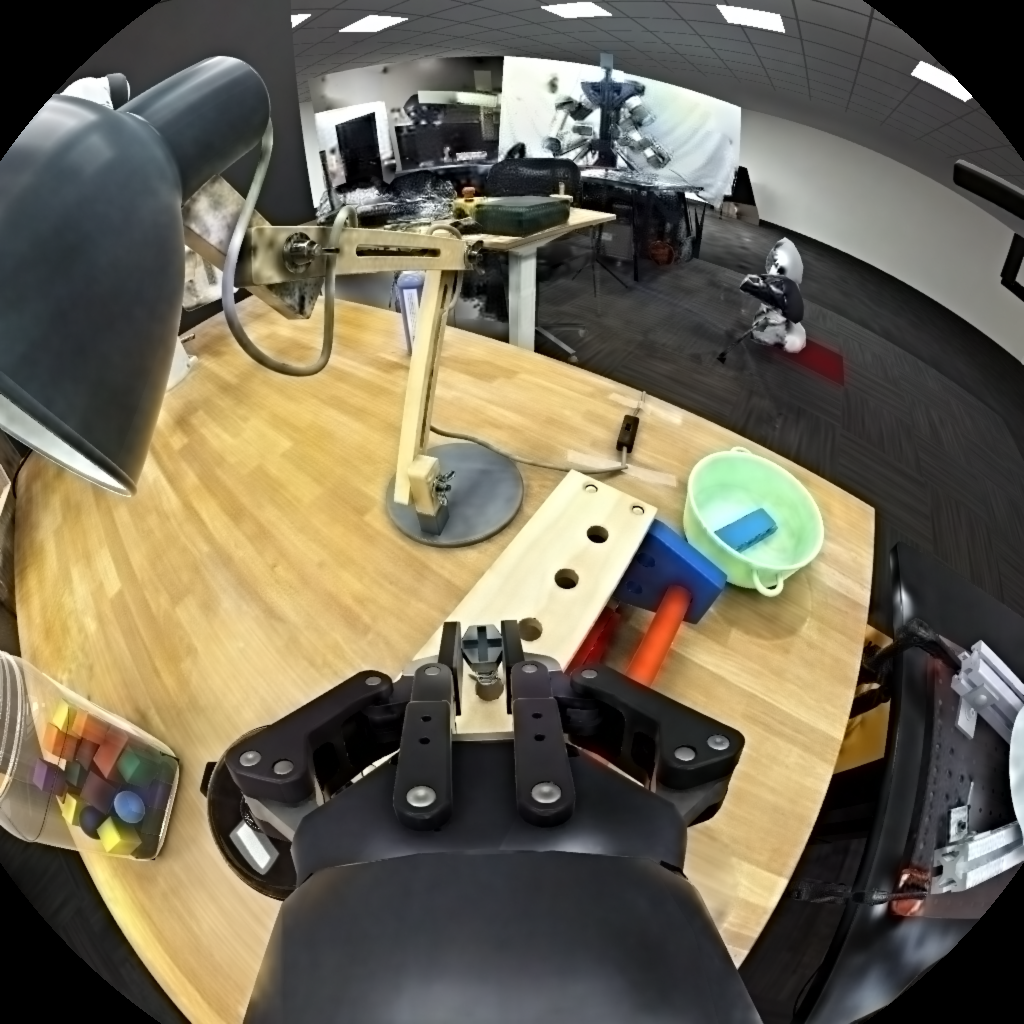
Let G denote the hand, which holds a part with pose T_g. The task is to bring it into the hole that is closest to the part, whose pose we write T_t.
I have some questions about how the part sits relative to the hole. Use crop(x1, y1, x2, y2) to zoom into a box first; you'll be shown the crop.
crop(430, 630, 530, 730)
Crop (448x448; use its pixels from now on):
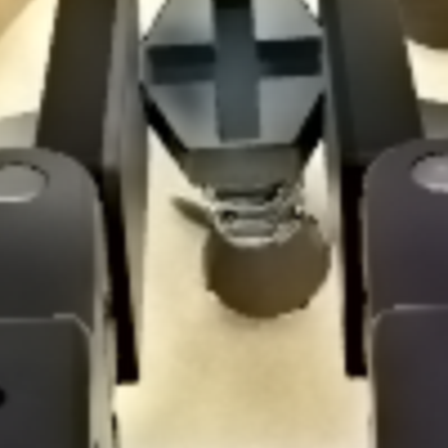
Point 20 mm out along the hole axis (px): (254, 204)
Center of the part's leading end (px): (258, 222)
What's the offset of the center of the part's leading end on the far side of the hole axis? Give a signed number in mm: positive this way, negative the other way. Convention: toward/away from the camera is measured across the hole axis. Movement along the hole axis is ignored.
3.5
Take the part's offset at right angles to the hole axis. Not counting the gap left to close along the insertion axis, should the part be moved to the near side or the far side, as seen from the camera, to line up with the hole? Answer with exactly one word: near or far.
near
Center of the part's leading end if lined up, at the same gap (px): (263, 250)
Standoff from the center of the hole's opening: 3.3 mm
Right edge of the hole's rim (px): (326, 247)
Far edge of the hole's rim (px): (254, 201)
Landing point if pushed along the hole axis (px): (260, 230)
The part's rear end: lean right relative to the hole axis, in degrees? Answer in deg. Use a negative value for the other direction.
0.6
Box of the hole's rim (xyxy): [202, 200, 327, 317]
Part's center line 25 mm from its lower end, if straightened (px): (245, 147)
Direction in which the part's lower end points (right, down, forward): [-0.01, 0.63, 0.78]
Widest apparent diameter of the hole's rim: 125 px
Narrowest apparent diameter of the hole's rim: 116 px
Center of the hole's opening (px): (264, 258)
